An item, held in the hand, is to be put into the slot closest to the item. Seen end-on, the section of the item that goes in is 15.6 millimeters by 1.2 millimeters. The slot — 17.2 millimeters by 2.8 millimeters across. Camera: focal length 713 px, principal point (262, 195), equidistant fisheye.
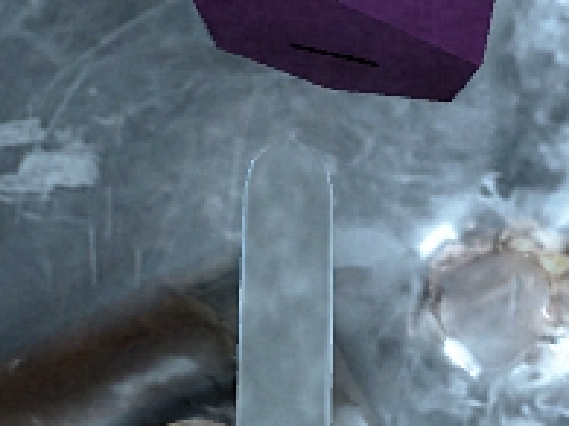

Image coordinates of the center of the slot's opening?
(333, 54)

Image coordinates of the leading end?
(288, 141)

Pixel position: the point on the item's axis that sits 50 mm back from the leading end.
(283, 422)

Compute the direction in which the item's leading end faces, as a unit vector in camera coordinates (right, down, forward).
[0.03, -0.95, 0.31]

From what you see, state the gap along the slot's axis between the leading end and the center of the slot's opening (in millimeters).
17 mm

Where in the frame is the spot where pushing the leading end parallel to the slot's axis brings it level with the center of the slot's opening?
(311, 52)

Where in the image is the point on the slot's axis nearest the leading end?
(311, 144)

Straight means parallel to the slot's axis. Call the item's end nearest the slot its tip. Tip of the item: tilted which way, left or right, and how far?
12.6° to the left

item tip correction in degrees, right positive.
12.6

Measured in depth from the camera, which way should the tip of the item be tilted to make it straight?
Toward the camera
